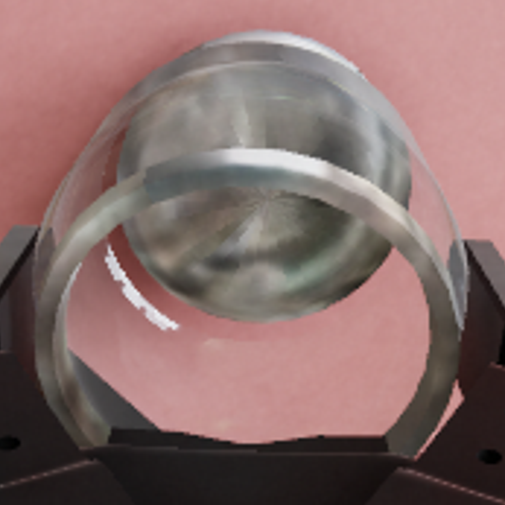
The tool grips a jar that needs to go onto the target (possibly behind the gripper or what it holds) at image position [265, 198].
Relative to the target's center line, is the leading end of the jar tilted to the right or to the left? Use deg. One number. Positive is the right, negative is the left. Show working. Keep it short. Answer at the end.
Leading end at (254, 209)
50 mm back along its center line: (247, 325)
If it were straight, that would be at (269, 317)
The difference has a component of 23.2 px to the left
At about 6.11 px/mm, that's 23.2 / 6.11 = 3.8 mm
Its back end leans asin(3.8 / 50) = 4° that way, so its leading end points to the right
Answer: 4
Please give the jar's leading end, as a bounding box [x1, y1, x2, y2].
[95, 49, 416, 347]
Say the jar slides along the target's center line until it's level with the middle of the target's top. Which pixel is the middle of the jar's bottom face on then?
(253, 199)
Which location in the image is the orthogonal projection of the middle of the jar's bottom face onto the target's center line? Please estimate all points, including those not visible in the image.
(267, 208)
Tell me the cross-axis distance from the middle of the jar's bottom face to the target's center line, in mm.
2.9 mm
